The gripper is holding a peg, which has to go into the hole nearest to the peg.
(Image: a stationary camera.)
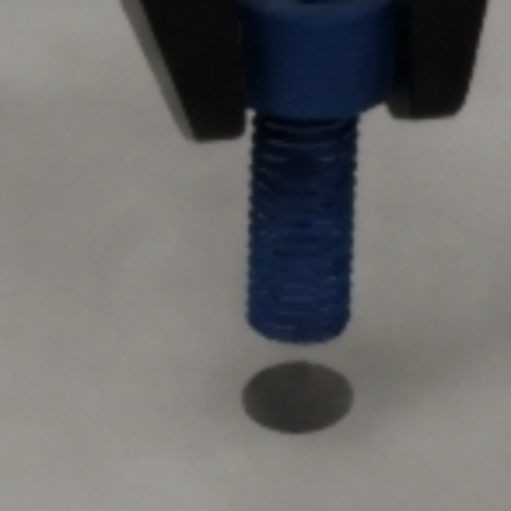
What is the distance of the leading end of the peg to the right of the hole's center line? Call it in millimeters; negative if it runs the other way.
0.2

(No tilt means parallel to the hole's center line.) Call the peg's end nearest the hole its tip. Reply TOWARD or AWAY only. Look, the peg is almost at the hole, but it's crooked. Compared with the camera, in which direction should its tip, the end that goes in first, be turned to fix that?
AWAY

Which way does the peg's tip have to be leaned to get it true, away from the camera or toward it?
Away

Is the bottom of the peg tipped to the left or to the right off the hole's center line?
left

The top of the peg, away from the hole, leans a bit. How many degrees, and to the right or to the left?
3° to the right

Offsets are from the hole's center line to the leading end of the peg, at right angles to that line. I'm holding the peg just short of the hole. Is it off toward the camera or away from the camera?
It's off toward the camera.

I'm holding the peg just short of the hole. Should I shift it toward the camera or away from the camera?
I should shift it away from the camera.

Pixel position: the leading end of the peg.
(298, 321)

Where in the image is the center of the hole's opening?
(297, 395)

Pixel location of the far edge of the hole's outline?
(296, 361)

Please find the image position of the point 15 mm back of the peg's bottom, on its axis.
(304, 151)

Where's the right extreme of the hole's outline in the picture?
(352, 394)

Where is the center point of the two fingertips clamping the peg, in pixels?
(327, 127)

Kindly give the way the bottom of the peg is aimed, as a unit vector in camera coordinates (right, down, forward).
[-0.03, 0.90, 0.43]

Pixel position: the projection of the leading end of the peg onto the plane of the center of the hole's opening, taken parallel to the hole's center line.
(300, 410)

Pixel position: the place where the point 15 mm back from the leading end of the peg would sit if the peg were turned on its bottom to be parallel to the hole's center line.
(293, 162)
